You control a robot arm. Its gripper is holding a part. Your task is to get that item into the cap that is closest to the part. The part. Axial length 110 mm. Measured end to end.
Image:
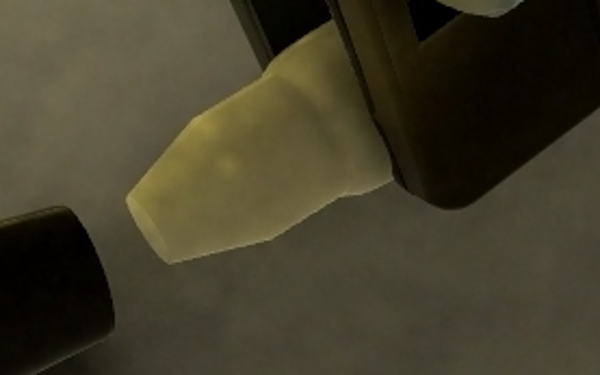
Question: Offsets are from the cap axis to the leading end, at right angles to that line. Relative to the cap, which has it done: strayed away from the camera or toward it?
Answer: toward
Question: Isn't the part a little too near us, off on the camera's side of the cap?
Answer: Yes
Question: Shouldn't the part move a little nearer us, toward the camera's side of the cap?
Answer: No
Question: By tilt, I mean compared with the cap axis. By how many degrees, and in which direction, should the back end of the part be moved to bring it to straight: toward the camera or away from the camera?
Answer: 8°, away from the camera
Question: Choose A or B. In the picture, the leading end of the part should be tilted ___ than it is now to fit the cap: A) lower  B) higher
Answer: B
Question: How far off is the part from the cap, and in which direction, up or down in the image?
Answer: 1.6 mm up
